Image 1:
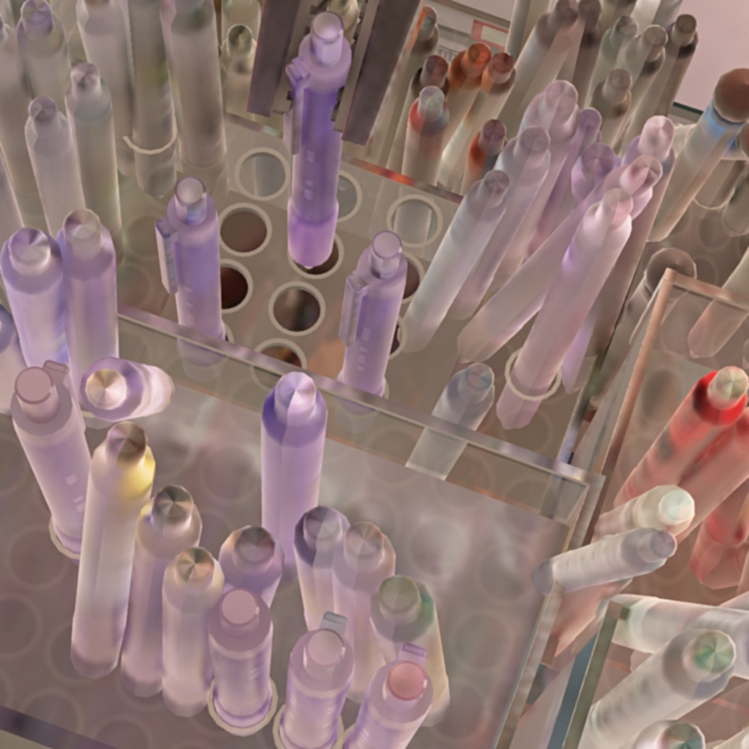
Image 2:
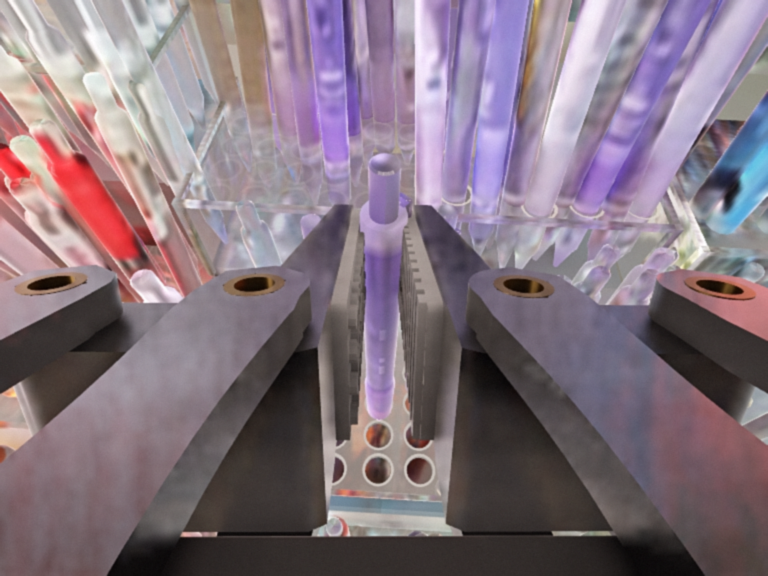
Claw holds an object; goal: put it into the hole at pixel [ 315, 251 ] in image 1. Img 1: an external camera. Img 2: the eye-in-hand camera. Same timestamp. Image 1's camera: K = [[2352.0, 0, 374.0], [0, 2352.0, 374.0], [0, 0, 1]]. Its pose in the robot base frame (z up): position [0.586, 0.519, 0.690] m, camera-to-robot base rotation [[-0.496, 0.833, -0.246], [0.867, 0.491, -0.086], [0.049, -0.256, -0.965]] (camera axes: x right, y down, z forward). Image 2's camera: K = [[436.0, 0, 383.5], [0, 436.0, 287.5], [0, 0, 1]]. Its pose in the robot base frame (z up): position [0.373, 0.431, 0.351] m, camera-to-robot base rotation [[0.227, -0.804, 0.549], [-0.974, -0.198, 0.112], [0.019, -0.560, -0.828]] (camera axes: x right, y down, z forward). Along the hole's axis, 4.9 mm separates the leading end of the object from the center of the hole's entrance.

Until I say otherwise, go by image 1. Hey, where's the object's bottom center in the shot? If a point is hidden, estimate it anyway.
(308, 266)
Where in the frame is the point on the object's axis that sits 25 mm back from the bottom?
(311, 233)
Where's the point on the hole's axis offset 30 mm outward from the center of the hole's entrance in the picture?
(318, 211)
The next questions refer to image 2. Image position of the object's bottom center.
(379, 419)
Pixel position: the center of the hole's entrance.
(378, 434)
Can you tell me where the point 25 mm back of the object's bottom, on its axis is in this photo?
(379, 400)
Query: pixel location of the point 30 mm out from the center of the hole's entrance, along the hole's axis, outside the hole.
(379, 413)
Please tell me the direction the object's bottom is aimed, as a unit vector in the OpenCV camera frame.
[-0.02, 0.56, 0.83]
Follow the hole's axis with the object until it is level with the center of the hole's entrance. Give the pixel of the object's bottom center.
(379, 422)
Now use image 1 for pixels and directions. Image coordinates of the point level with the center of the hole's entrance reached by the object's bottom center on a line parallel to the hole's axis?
(308, 272)
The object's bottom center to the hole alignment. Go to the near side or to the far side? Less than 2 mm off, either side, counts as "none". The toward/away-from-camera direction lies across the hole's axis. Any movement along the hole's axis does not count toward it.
far side
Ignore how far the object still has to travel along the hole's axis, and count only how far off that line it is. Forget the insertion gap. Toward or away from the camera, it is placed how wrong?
Too much toward the camera
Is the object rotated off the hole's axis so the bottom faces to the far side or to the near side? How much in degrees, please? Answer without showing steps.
0°
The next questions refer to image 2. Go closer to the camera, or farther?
Closer.
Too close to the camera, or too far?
Too far.
